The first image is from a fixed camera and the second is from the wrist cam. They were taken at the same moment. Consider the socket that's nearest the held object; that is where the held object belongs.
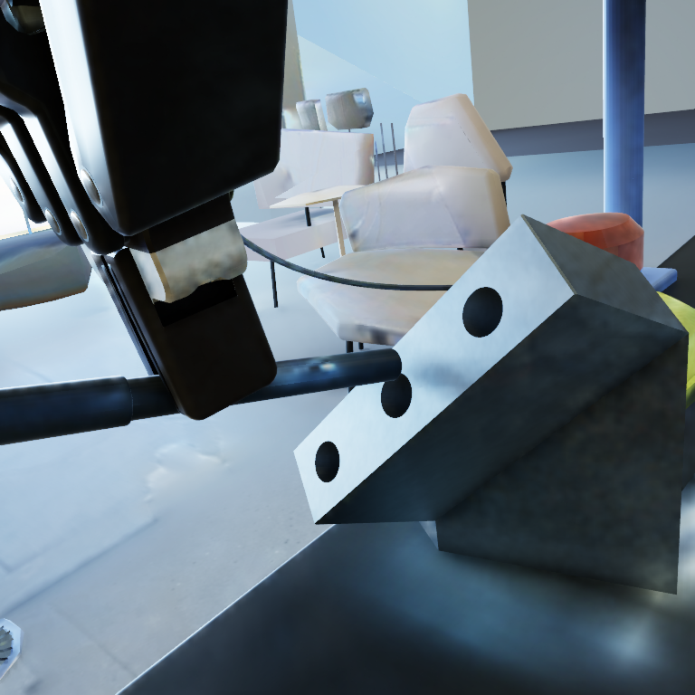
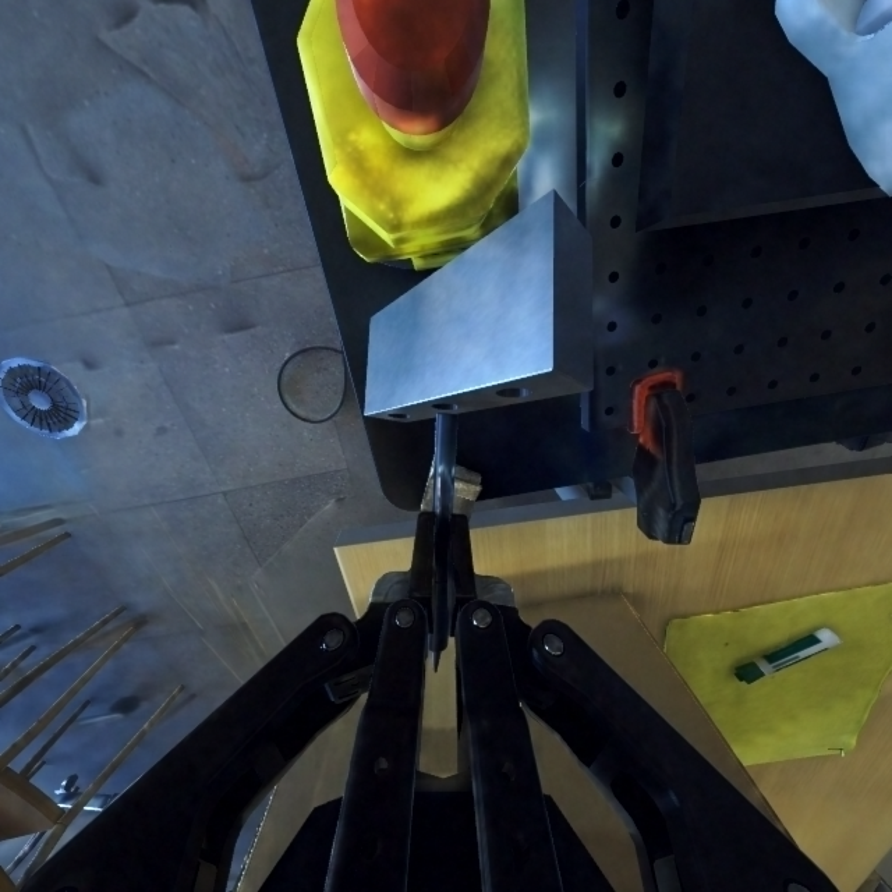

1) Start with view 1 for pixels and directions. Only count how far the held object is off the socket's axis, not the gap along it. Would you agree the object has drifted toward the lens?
Yes
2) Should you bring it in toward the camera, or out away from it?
Out away from it
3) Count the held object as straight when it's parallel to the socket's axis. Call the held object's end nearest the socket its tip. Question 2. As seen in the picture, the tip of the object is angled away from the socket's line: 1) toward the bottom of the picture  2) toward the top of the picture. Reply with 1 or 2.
2
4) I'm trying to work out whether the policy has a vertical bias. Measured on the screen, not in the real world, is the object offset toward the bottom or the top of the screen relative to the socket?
Top
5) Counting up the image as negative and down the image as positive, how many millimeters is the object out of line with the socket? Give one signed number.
-7.8 mm
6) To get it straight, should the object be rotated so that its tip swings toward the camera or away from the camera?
Away from the camera
